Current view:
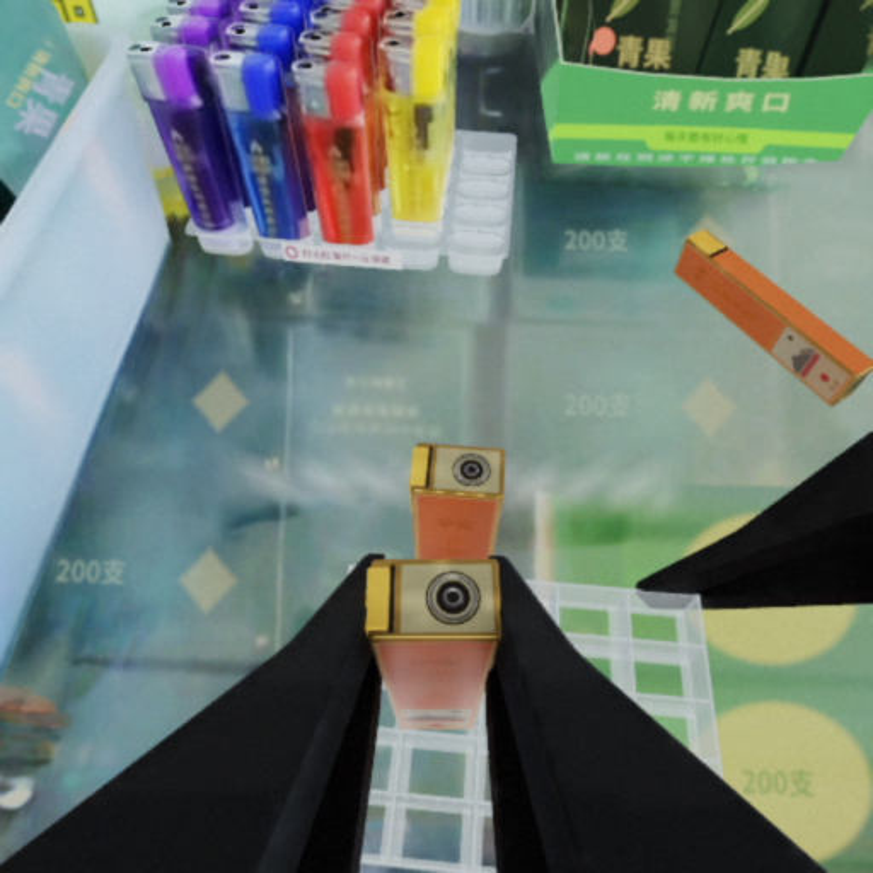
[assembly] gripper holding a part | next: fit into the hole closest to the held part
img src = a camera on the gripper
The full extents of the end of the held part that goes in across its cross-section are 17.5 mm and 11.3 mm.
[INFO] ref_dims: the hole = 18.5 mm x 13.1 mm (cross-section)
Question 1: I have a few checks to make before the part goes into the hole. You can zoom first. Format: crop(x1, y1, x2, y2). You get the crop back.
crop(330, 580, 570, 820)
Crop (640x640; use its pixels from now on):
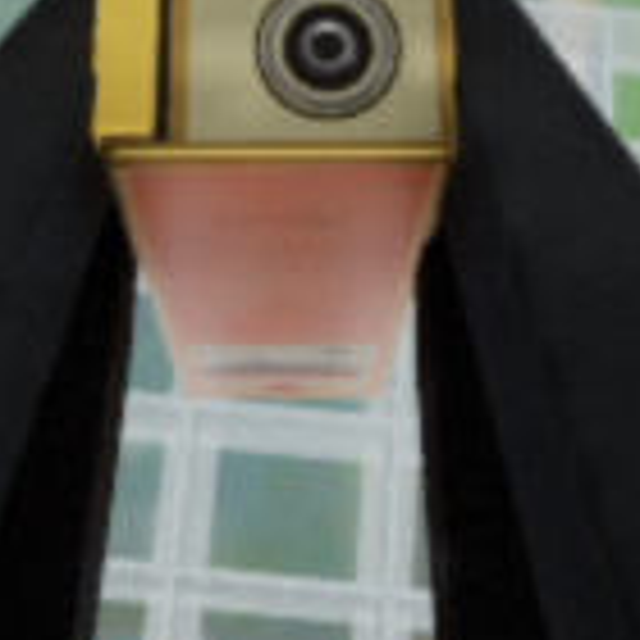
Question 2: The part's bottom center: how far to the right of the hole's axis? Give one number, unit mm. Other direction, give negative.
-2
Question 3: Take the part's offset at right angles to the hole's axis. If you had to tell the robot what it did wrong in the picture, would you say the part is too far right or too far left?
I'd say it's too far left.
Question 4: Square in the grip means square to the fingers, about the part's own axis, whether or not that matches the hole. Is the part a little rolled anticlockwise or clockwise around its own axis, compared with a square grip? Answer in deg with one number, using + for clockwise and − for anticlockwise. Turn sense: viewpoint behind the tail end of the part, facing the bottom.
-2
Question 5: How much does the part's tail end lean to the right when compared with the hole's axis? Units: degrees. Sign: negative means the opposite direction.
0
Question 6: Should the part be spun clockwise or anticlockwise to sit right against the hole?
clockwise
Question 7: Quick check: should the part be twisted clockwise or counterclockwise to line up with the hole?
clockwise
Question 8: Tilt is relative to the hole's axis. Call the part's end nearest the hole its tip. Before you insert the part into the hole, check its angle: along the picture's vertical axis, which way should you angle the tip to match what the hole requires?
Down
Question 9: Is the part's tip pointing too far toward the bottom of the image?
No
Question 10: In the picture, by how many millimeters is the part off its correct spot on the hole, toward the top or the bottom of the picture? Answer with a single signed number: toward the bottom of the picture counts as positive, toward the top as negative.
+2 mm
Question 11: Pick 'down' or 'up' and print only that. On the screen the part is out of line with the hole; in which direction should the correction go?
up
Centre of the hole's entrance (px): (300, 333)
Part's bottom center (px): (283, 331)
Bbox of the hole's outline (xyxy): [193, 253, 402, 416]
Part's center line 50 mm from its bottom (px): (281, 196)
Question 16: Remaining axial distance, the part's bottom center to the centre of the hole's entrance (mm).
Hard to tell from nearly end-on: about 5 to 25 mm. A side view would settle it.
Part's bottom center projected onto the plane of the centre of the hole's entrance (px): (282, 361)
